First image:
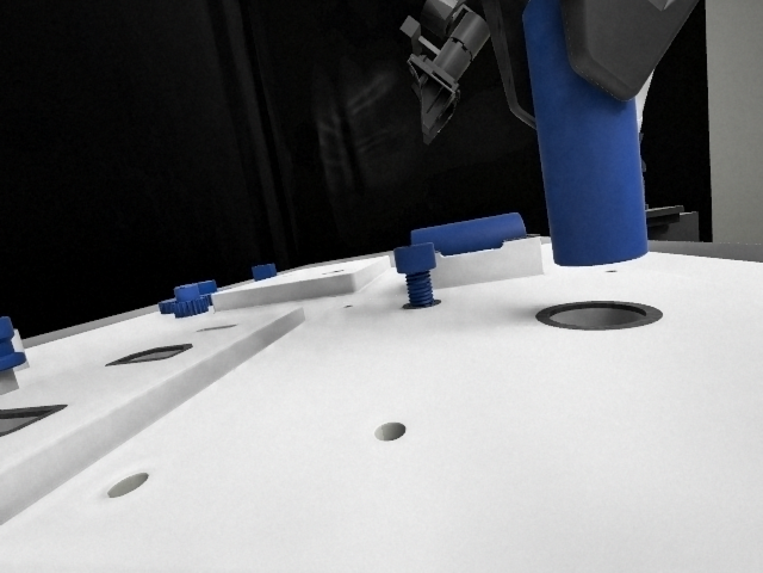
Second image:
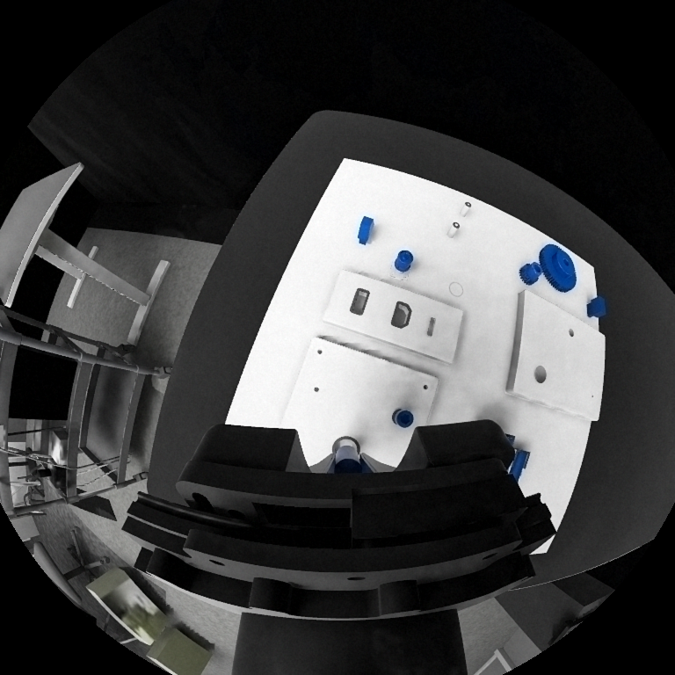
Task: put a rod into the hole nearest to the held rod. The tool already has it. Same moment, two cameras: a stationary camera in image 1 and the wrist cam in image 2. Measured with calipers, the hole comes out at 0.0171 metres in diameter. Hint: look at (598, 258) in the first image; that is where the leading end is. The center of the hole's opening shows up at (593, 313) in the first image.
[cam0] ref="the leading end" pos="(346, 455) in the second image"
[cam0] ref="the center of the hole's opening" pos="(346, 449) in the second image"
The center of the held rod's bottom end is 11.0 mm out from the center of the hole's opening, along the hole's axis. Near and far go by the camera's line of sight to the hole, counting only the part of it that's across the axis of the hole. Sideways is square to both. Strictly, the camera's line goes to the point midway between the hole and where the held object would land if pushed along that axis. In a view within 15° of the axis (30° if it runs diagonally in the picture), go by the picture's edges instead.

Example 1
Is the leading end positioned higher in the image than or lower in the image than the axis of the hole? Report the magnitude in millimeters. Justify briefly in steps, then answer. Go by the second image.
Leading end at (346, 455), hole at (346, 449)
Gap along the axis ≈ 11.0 mm
Pushed straight in, it lands at (346, 452)
Its miss has a component of 2.9 px toward the bottom of the picture
Scale that way ≈ 1.22 px/mm
Offset = 2.9 / 1.22 = 2.4 mm
Answer: lower, 2.4 mm
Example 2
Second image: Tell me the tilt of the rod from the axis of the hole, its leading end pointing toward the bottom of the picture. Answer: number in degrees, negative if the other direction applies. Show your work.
Leading end at (346, 455)
30 mm back along its center line: (347, 464)
If it were straight, that would be at (347, 466)
The difference has a component of 1.5 px toward the top of the picture
At about 1.48 px/mm, that's 1.5 / 1.48 = 1.0 mm
Its rear end leans asin(1.0 / 30) = 2° that way, so its leading end points toward the bottom of the picture
Answer: 2
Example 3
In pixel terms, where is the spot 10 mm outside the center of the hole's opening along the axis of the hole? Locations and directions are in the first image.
(589, 265)
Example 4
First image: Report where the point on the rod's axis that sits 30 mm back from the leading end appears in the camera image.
(581, 105)
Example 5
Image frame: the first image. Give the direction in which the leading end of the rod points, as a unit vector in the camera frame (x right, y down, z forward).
[0.20, 0.97, 0.14]
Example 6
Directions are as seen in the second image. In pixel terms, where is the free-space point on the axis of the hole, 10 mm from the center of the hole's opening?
(346, 452)
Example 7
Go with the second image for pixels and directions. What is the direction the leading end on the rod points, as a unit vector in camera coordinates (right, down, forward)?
[0.02, 0.26, 0.97]
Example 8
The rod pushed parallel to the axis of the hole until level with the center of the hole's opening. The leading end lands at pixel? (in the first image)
(602, 311)
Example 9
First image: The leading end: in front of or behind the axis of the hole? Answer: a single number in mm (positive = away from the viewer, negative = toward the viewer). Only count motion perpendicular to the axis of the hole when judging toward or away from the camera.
1.8
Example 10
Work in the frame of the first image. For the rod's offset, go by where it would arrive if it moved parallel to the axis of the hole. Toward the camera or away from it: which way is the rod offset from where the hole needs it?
Away
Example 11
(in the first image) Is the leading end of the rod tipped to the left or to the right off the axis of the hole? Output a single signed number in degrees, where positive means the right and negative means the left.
1
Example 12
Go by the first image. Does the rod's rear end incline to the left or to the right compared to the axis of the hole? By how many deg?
left, 1 degree
